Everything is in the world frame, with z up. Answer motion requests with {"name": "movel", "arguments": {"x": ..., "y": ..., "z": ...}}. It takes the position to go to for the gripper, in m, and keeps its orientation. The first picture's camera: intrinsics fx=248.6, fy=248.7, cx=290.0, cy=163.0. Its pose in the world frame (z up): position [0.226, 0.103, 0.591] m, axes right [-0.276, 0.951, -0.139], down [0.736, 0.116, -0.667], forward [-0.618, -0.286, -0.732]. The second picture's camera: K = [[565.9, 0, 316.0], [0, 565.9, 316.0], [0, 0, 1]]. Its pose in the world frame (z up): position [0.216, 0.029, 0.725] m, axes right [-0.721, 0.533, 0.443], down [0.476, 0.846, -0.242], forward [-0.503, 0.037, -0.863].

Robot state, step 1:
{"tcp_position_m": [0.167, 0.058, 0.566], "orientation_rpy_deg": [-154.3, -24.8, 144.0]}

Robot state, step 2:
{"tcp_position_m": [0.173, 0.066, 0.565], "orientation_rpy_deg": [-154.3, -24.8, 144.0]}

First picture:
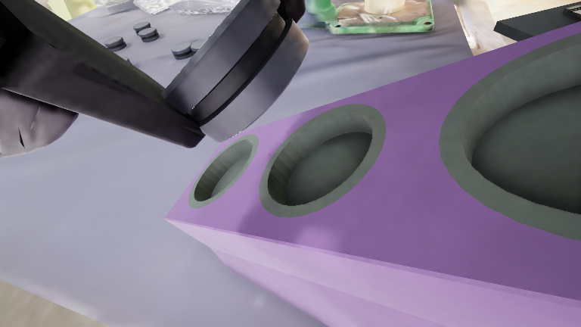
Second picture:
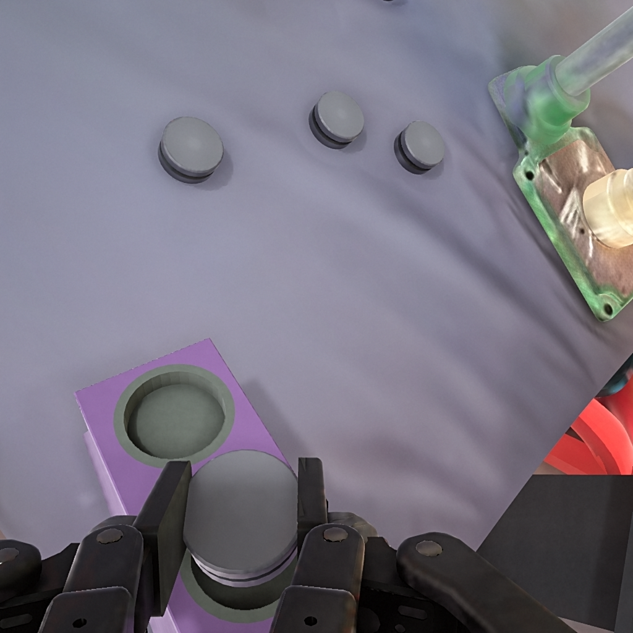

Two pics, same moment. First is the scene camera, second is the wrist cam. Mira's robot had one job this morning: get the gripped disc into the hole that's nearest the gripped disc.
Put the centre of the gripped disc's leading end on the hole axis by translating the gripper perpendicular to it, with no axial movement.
{"name": "movel", "arguments": {"x": 0.171, "y": 0.065, "z": 0.565}}
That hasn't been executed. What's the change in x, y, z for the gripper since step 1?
[0.006, 0.008, -0.001]
